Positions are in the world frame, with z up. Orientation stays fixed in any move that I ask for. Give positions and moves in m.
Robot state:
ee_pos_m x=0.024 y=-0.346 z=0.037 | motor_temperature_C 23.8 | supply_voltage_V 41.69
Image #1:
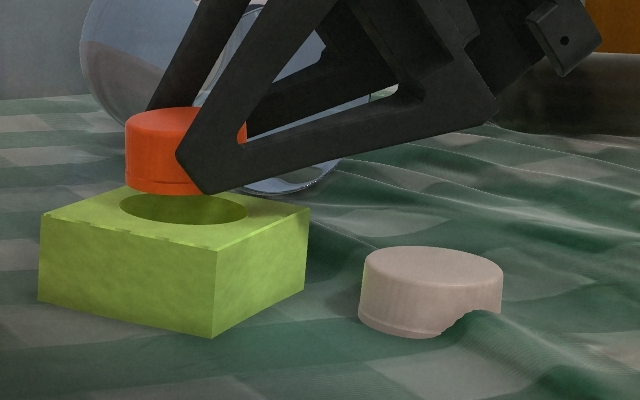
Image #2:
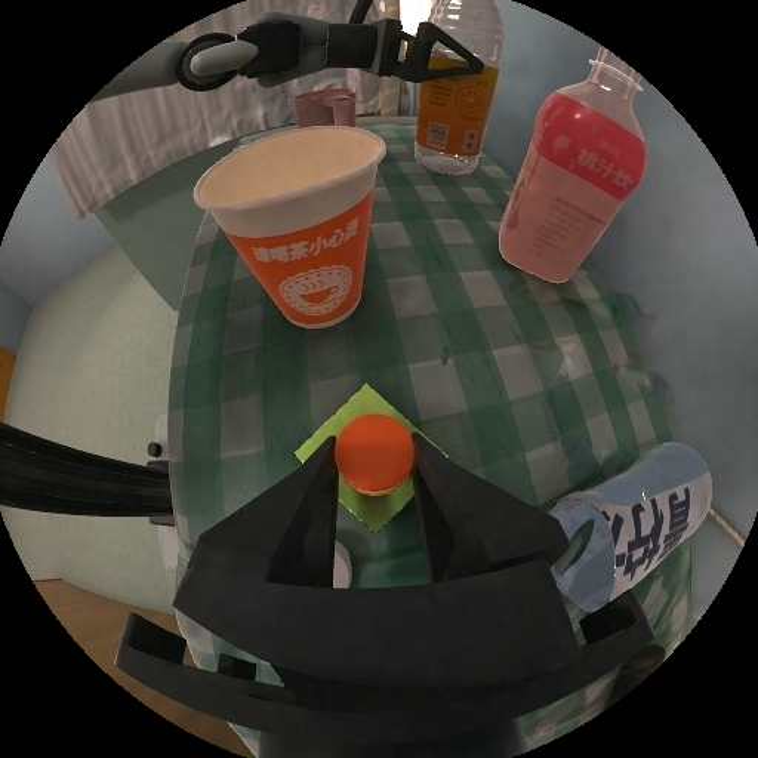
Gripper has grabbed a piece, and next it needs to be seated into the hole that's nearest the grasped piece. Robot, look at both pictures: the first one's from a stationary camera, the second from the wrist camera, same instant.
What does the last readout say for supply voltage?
41.69 V
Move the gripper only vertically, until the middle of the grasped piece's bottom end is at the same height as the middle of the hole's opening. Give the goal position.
x=0.024 y=-0.346 z=0.029
